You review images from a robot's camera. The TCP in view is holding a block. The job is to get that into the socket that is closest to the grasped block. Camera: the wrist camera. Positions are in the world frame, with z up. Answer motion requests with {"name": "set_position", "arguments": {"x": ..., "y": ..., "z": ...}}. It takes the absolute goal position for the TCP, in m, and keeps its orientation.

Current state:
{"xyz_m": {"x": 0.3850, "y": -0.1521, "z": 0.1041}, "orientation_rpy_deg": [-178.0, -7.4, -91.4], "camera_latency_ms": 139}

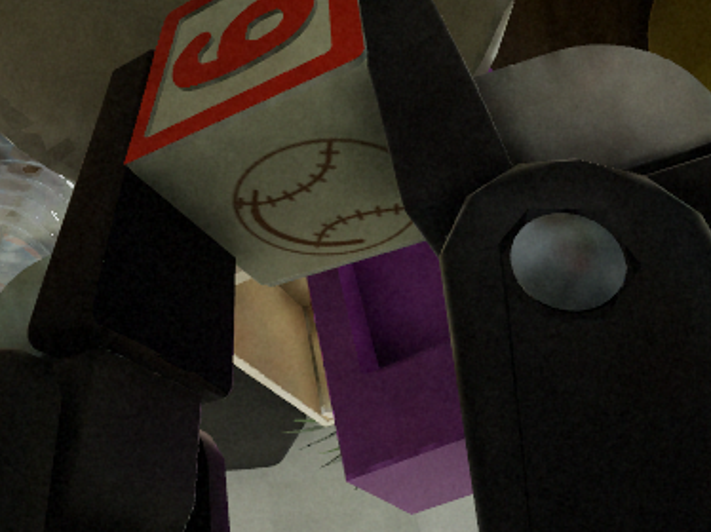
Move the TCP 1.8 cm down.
{"name": "set_position", "arguments": {"x": 0.3850, "y": -0.1521, "z": 0.0861}}
